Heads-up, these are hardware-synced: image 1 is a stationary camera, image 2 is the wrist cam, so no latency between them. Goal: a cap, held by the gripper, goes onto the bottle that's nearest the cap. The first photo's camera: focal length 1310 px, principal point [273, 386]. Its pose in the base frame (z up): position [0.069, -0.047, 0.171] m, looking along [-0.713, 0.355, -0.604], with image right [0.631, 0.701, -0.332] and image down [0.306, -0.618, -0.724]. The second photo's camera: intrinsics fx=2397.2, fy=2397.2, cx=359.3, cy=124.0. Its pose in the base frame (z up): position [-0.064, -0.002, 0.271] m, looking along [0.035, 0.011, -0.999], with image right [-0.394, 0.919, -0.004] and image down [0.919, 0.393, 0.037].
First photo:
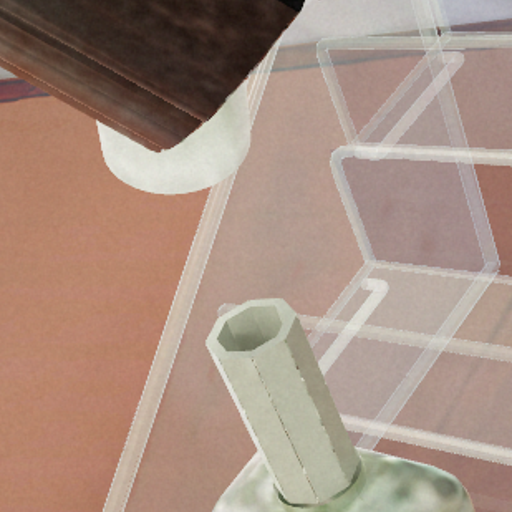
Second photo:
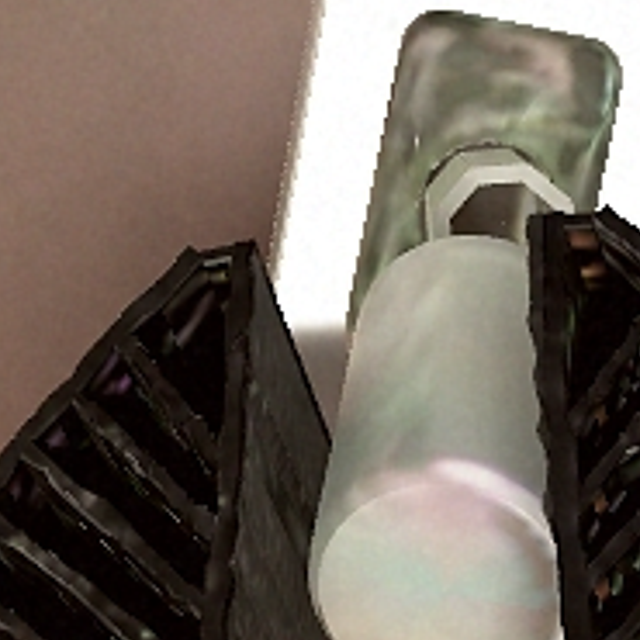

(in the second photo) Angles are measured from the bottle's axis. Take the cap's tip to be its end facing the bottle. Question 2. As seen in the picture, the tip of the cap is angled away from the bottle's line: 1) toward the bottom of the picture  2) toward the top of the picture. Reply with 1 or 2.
2
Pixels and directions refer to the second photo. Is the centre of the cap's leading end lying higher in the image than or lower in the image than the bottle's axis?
lower
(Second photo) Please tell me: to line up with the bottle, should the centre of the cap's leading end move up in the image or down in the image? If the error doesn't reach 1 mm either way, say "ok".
up
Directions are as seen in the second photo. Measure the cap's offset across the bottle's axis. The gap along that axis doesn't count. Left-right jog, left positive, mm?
-3.8 mm
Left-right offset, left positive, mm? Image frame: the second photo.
3.8 mm
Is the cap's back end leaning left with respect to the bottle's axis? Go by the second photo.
yes
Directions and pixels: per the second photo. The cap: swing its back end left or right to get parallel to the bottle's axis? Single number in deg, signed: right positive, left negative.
+6
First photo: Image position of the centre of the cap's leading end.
[176, 140]
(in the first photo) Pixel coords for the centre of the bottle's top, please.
[250, 328]
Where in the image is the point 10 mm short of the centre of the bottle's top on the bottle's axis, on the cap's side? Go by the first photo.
[222, 266]
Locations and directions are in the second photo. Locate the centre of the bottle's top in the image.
[504, 235]
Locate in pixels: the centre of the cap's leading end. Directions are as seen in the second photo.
[473, 342]
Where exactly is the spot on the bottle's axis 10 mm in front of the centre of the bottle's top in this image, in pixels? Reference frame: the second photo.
[512, 246]
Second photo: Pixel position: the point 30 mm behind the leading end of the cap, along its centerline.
[443, 593]
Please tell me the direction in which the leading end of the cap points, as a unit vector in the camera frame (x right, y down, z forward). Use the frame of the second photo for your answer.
[0.10, -0.39, 0.91]
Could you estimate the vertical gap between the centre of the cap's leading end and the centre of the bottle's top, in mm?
30.7 mm
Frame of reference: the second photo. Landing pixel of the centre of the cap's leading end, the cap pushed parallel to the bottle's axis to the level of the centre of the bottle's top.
[457, 294]
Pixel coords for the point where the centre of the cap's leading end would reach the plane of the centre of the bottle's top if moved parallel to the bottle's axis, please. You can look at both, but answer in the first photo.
[270, 349]
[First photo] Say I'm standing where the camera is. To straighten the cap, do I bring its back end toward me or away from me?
Away
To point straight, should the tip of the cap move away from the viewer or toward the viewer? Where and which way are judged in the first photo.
toward
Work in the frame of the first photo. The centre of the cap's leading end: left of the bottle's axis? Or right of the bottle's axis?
right
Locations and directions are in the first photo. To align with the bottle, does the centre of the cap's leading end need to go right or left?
left
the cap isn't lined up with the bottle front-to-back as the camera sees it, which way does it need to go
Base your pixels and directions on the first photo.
back, away from the camera
